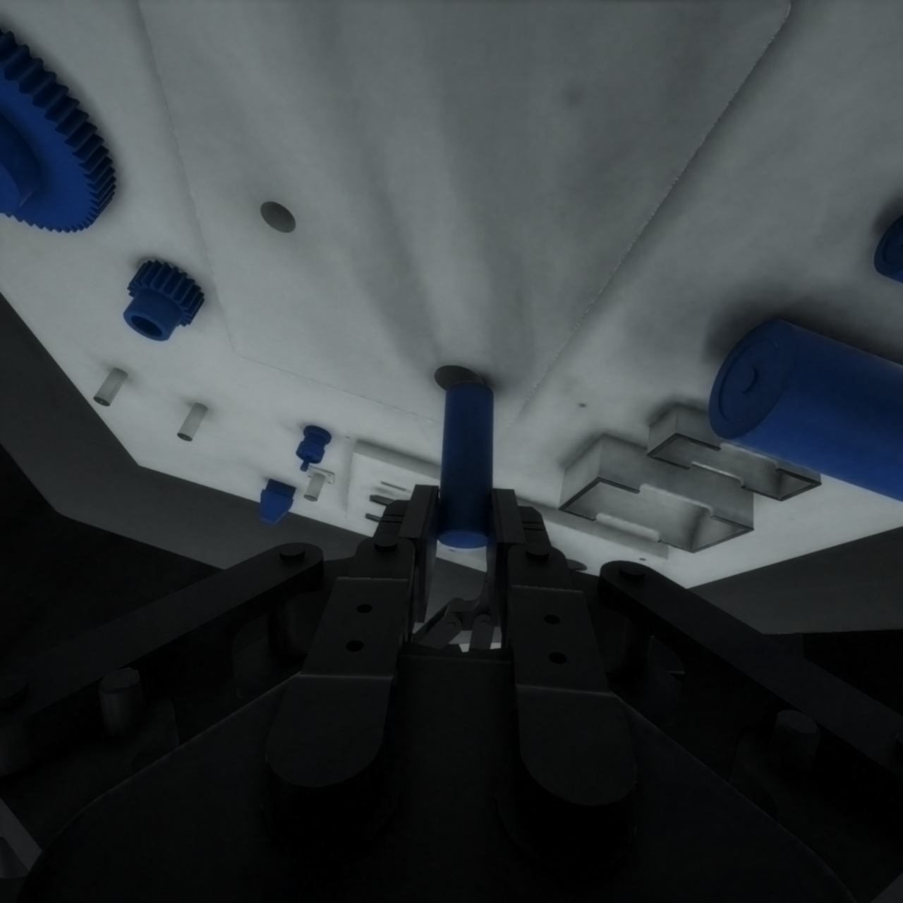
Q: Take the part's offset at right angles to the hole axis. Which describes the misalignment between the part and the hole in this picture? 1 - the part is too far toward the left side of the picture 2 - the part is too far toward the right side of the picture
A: 2
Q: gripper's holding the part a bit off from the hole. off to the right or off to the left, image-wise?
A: to the right
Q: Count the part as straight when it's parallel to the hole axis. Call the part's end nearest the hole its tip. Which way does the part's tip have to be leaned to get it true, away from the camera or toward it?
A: Toward
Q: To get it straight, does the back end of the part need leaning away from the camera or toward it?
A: Away from the camera
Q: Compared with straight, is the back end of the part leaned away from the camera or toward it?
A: Toward the camera
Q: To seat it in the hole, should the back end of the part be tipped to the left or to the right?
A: left
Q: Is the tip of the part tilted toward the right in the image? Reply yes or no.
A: no
